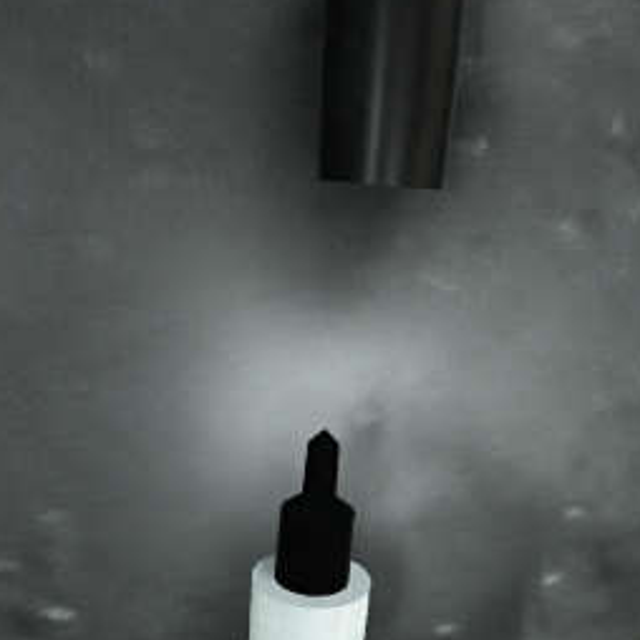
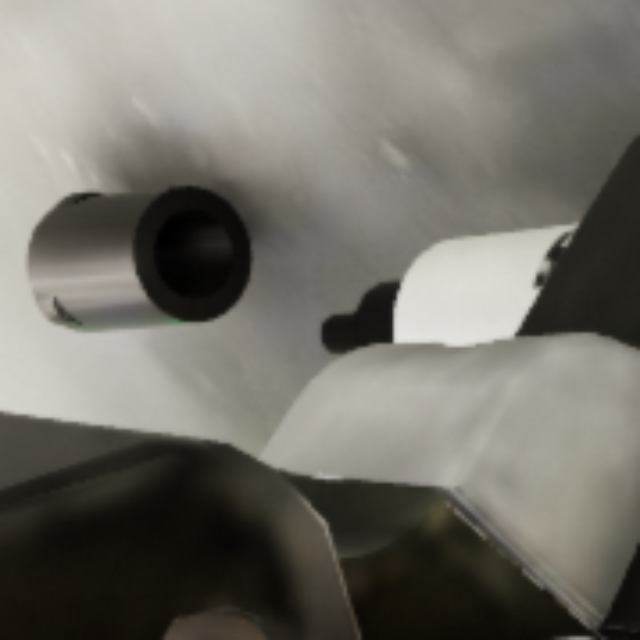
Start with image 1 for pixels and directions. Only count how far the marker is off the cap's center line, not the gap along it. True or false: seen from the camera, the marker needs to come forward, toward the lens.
False
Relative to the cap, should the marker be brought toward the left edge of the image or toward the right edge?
It should be brought toward the right edge.
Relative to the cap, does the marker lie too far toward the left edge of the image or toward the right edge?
It lies too far toward the left edge.
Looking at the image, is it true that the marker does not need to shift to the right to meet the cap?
No
